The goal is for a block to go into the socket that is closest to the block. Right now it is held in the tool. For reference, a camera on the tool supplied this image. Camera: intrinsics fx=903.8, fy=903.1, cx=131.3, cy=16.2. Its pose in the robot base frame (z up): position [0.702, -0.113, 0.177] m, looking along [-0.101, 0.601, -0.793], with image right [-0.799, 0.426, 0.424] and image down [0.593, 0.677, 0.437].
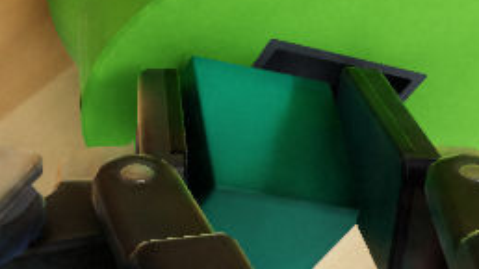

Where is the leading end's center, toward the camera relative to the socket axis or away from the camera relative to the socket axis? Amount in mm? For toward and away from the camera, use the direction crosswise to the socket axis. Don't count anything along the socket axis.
6.2 mm toward
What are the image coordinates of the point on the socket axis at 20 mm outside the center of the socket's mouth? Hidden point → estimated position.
(329, 197)
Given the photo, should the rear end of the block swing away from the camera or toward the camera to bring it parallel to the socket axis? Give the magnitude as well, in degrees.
0.1 degrees away
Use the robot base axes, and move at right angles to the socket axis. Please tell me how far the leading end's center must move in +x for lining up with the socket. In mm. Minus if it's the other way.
-12.6
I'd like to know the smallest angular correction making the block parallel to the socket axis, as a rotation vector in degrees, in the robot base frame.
[0, 1, 0]
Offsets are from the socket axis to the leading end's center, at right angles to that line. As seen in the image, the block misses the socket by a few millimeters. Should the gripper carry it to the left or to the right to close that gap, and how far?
To the right, 15.1 mm
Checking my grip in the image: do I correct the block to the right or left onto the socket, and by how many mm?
Right, 15.1 mm
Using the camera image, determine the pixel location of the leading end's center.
(229, 115)
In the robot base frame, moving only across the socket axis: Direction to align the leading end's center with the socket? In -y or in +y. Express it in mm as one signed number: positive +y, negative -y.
+9.0
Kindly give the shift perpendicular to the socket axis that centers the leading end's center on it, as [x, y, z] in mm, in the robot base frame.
[-12.6, 9.0, 5.3]
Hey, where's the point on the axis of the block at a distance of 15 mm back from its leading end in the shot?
(242, 178)
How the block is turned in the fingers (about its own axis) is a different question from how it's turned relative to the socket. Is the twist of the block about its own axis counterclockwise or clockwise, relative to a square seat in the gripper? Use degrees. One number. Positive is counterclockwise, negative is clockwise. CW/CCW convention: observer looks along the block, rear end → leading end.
-18.2
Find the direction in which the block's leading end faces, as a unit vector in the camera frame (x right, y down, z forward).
[-0.08, -0.70, 0.70]
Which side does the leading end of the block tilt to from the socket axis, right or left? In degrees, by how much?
1.2 degrees left
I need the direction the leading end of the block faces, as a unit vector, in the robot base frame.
[-0.42, -0.09, -0.90]
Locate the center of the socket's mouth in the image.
(307, 112)
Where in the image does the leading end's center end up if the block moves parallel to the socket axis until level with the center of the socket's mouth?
(228, 108)
